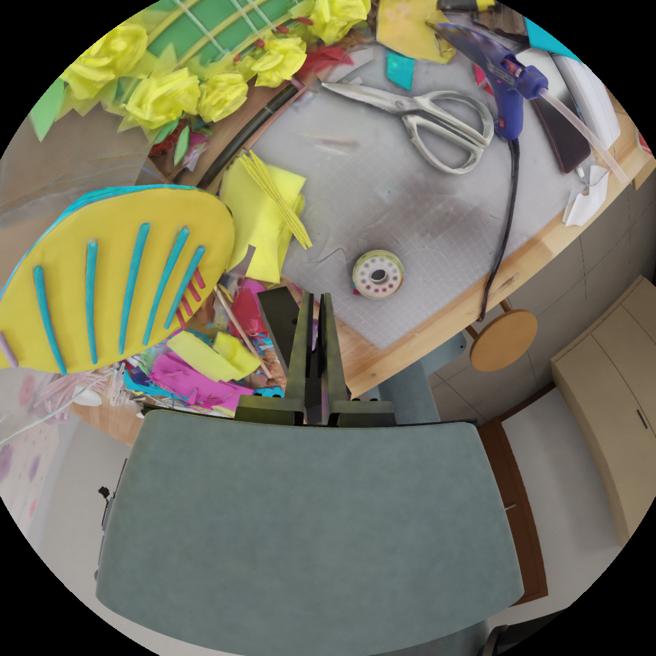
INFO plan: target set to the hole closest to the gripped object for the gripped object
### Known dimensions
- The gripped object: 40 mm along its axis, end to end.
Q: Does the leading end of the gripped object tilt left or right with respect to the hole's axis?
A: Left
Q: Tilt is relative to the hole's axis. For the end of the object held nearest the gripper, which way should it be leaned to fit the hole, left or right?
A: left
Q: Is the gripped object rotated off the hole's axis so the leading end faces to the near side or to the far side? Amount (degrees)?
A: 17° to the far side
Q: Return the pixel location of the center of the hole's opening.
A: [311, 349]
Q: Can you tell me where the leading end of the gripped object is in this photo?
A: [311, 348]
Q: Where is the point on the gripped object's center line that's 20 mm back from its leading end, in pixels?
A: [312, 336]
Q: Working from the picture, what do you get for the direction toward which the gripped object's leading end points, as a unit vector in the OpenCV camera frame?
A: [-0.11, 0.54, 0.84]
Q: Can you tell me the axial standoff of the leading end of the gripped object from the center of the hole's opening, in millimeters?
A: 3.4
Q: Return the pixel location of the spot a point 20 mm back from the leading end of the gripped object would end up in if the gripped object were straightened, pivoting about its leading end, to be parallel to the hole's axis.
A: [310, 330]
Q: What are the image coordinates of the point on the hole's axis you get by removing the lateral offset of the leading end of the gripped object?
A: [311, 347]
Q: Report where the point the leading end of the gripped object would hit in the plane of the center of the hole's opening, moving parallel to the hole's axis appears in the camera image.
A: [311, 351]
